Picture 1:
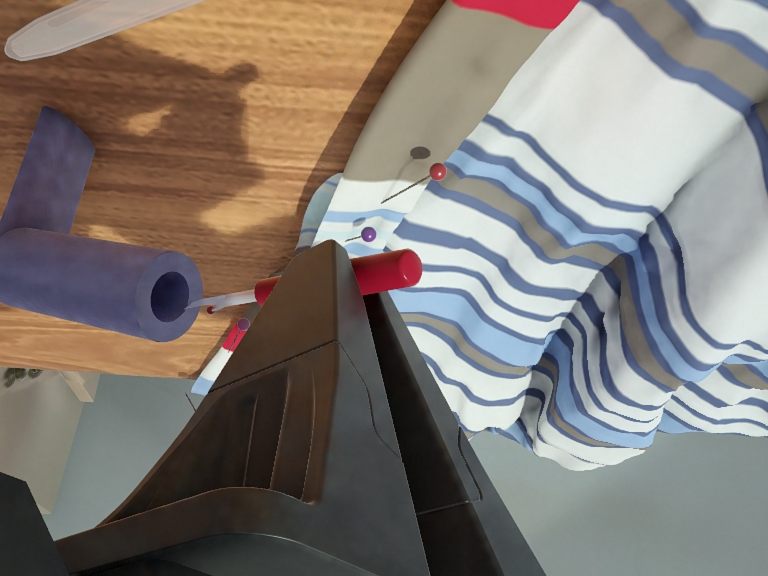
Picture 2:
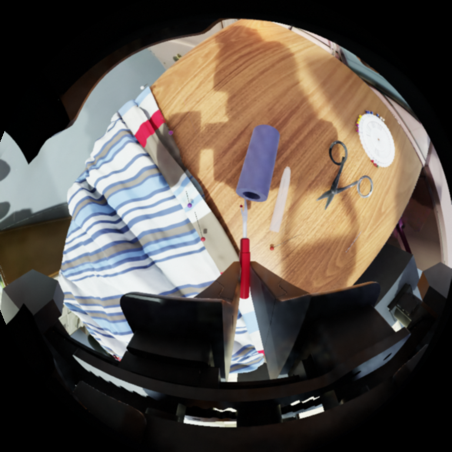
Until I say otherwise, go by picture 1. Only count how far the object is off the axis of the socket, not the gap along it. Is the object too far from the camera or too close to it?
Too far from the camera, by 4 mm.
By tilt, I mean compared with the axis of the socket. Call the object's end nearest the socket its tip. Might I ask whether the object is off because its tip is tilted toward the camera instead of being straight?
No
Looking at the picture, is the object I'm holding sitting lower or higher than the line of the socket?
lower
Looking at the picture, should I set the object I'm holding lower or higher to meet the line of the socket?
higher
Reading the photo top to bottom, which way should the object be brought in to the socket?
Toward the top
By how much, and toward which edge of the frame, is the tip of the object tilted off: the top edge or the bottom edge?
13° toward the bottom edge
